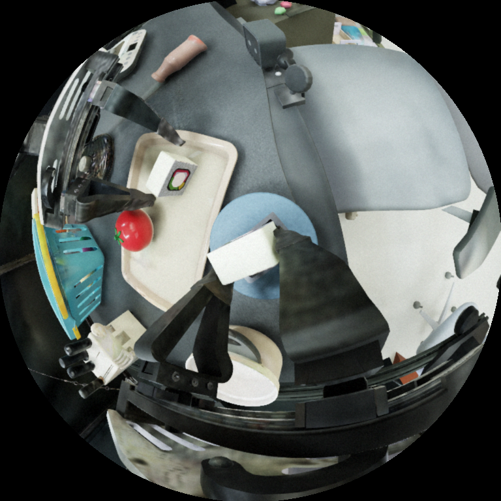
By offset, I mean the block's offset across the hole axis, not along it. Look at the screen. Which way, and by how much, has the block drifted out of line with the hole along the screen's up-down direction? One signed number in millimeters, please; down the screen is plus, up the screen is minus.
-6 mm
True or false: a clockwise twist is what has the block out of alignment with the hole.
True
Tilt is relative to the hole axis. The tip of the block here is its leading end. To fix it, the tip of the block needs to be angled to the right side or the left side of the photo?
It needs to be angled to the left side.
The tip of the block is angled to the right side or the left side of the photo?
It is angled to the right side.
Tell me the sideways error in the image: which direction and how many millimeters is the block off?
Left, 1 mm
